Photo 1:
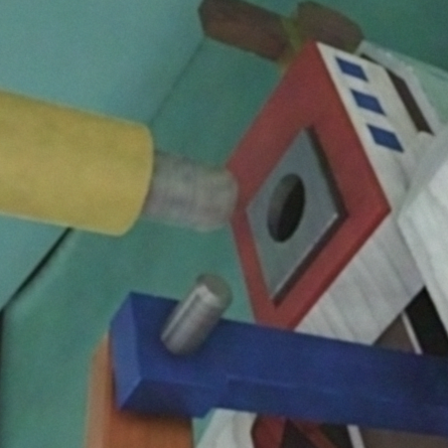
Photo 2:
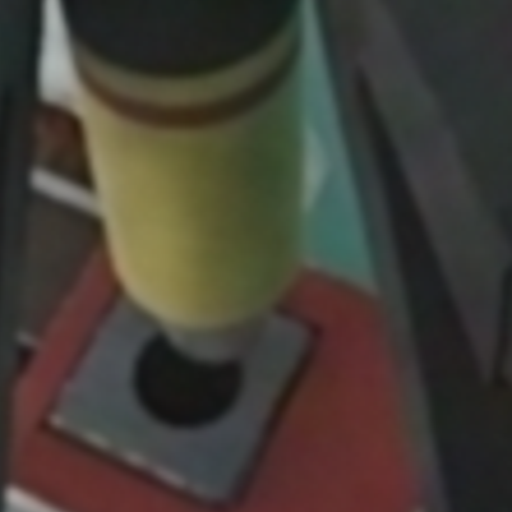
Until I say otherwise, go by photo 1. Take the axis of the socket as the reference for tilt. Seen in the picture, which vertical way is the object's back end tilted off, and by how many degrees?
Down, 2°
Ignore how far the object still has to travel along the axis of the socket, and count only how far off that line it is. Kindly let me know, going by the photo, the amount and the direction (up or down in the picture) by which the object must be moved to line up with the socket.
Up, 2 mm
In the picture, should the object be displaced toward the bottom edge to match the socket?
No
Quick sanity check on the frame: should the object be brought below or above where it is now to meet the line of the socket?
Above
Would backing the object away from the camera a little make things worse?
Yes
